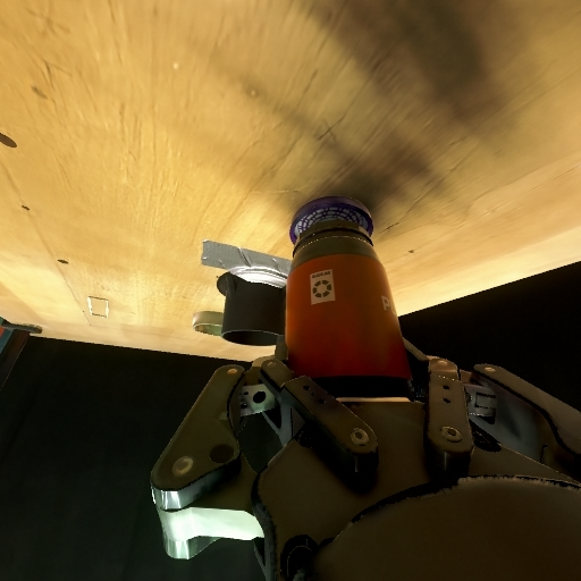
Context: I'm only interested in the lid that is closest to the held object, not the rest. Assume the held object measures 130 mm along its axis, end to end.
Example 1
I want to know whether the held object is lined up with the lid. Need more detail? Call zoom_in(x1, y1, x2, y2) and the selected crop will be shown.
zoom_in(150, 110, 440, 400)
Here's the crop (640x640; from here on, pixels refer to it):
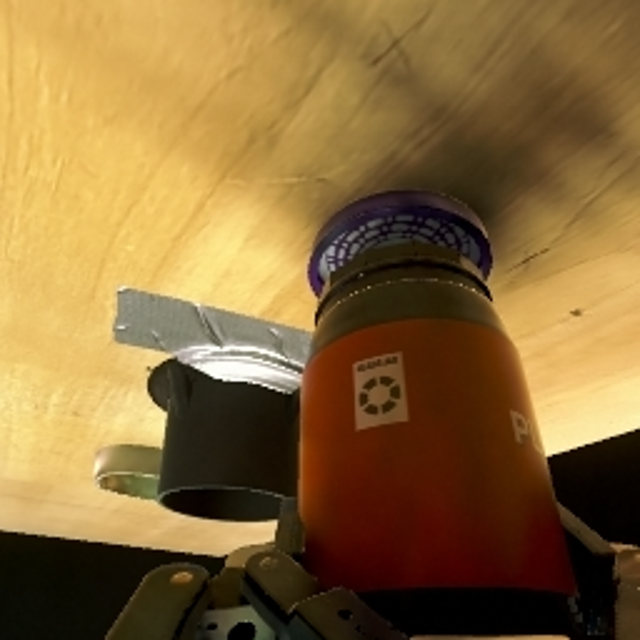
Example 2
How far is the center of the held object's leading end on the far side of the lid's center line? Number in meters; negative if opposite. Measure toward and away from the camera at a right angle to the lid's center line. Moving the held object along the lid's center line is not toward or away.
0.0016
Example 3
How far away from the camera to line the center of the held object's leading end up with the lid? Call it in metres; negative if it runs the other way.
-0.0016
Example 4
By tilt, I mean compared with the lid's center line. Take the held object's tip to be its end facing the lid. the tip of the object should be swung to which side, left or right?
right
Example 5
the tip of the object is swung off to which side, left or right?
left
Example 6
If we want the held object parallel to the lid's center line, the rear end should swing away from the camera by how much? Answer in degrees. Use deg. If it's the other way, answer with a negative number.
2
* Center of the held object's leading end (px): (399, 300)
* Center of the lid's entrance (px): (397, 275)
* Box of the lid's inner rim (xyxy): [317, 215, 481, 321]
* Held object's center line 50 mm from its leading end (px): (412, 424)
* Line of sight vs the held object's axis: 51 deg
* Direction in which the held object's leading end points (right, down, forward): [0.00, -0.88, 0.48]
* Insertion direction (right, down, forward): [0.03, -0.90, 0.43]
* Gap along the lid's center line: 0.0100 m
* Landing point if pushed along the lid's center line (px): (397, 278)
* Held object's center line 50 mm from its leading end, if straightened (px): (406, 427)
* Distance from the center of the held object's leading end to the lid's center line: 0.0016 m
